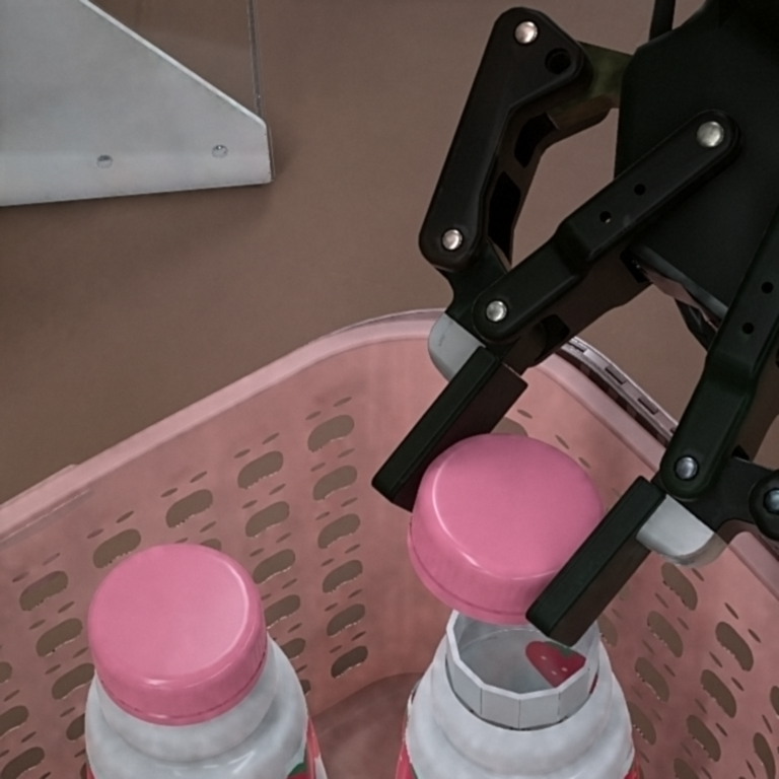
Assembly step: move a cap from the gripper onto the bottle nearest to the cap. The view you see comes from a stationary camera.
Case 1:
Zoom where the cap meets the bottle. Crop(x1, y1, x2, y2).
crop(320, 390, 690, 760)
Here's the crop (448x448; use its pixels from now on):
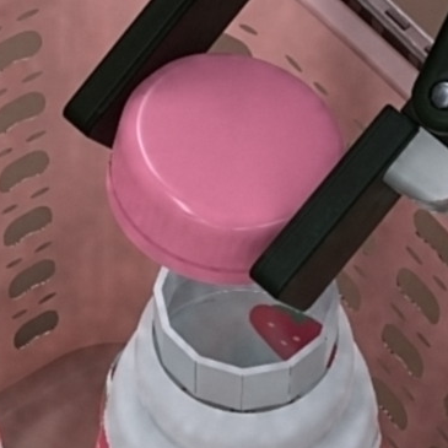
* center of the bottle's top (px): (246, 293)
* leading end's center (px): (218, 191)
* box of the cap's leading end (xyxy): [107, 102, 329, 285]
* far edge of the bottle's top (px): (249, 214)
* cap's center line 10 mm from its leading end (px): (229, 157)
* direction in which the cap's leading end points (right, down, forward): [-0.14, 0.65, 0.74]
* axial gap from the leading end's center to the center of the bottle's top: 31.9 mm
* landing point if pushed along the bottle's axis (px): (216, 284)

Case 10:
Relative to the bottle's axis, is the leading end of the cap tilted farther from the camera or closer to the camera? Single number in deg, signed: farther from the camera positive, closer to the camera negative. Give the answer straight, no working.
-5

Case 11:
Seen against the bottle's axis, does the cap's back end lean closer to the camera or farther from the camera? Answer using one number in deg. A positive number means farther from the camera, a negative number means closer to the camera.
5

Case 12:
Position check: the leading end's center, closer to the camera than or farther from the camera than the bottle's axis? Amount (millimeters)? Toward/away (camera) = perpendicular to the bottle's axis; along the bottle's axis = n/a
1.6 mm farther

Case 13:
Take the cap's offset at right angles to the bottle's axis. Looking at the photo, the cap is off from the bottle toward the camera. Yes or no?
No

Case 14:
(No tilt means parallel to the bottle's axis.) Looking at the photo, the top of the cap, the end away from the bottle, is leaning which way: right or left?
right

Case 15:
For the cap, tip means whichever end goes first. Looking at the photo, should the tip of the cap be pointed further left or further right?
It should be pointed further right.
